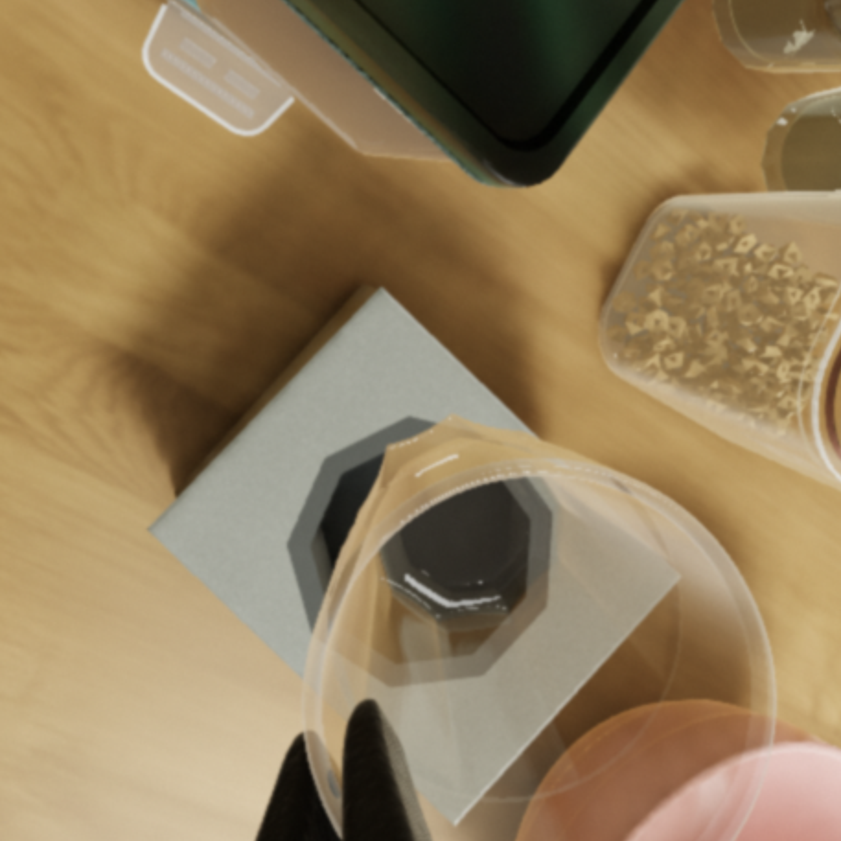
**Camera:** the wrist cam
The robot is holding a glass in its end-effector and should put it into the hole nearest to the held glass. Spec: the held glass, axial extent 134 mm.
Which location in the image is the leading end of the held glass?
(462, 516)
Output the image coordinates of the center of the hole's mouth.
(423, 552)
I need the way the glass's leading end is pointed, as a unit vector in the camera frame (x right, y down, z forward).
[-0.04, 0.04, 1.00]
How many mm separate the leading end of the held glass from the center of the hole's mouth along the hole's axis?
2.0 mm
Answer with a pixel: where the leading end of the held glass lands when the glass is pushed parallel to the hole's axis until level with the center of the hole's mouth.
(461, 515)
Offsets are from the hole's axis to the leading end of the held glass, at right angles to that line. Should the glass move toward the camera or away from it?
away
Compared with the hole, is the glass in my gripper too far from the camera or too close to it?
It's too close to the camera.
